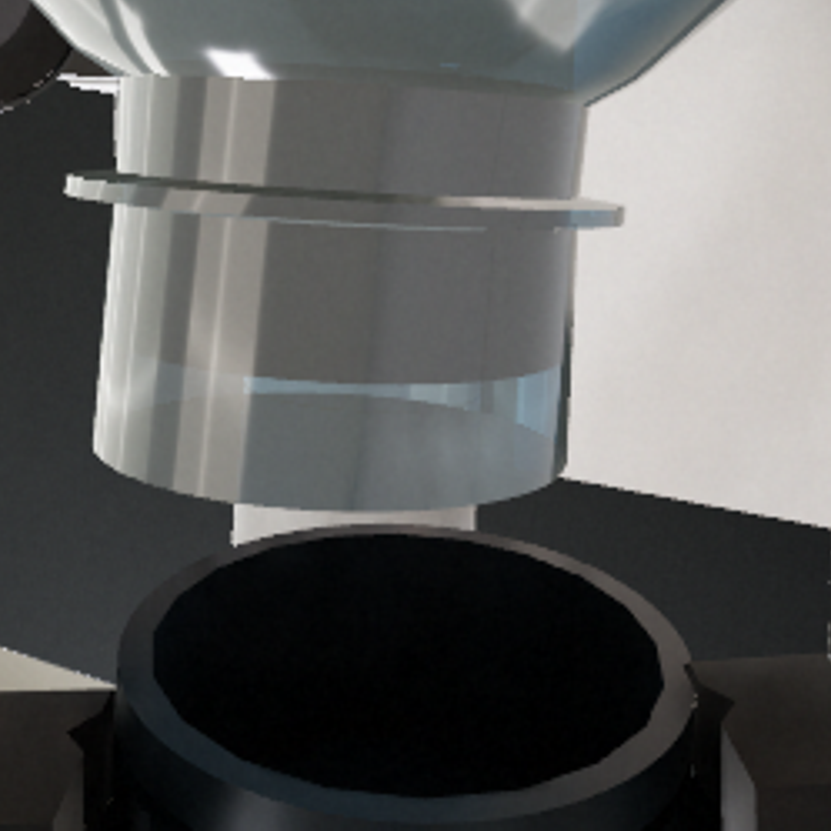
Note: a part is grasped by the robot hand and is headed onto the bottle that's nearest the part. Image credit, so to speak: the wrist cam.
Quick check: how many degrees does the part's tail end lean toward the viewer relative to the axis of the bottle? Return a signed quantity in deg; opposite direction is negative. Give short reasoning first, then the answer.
Leading end at [408, 636]
10 mm back along its center line: [400, 781]
If it were straight, that would be at [399, 789]
The difference has a component of 7.5 px away from the viewer
At about 7.69 px/mm, that's 7.5 / 7.69 = 1.0 mm
Its tail end leans asin(1.0 / 10) = 6° that way, so its leading end points toward the viewer
Answer: -6
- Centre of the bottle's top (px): [333, 441]
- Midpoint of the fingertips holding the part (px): [404, 767]
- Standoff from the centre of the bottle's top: 12.9 mm
